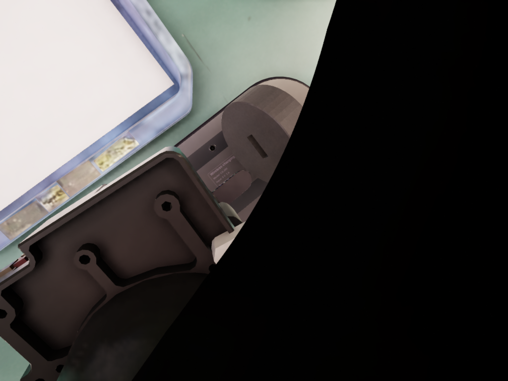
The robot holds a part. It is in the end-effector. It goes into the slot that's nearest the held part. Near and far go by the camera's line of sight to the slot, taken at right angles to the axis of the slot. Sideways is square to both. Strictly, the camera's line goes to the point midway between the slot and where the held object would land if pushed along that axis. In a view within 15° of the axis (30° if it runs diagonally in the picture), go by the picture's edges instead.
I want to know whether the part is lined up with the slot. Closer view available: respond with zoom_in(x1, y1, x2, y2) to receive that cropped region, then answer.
zoom_in(200, 100, 310, 210)
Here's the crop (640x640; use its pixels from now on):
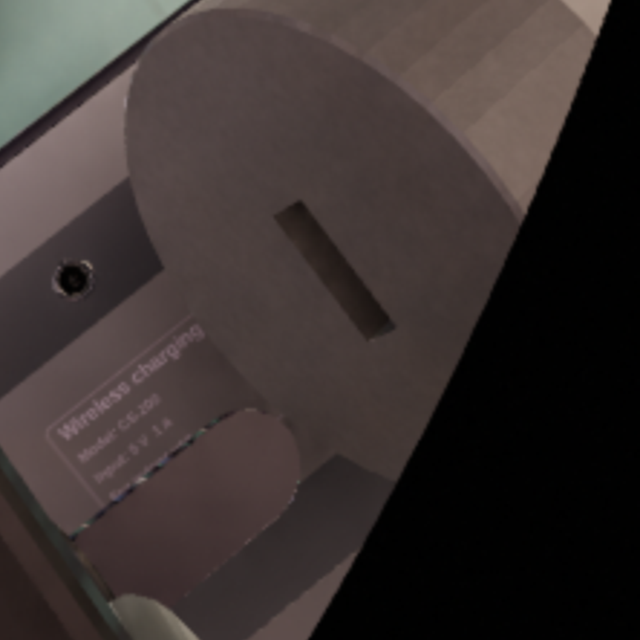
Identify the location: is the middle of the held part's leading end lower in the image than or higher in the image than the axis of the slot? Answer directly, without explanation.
lower
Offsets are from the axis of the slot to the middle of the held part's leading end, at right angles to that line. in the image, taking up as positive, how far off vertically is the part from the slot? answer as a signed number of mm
-9.3 mm
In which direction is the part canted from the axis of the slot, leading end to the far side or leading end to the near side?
near side
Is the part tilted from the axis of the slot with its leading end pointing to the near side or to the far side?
near side
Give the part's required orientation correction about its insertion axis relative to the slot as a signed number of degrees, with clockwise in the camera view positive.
-8°
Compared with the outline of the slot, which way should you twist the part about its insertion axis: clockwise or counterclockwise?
Twist it counterclockwise.
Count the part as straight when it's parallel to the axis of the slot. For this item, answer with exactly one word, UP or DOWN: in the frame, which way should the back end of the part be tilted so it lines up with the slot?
DOWN
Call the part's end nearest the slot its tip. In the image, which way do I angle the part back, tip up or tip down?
Tip up
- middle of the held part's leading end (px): [288, 434]
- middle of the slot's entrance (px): [334, 272]
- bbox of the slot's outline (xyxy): [272, 199, 397, 341]
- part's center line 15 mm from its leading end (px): [186, 518]
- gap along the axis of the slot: 16.3 mm
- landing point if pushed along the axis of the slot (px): [381, 344]
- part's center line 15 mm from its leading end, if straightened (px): [196, 522]
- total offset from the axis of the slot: 9.7 mm
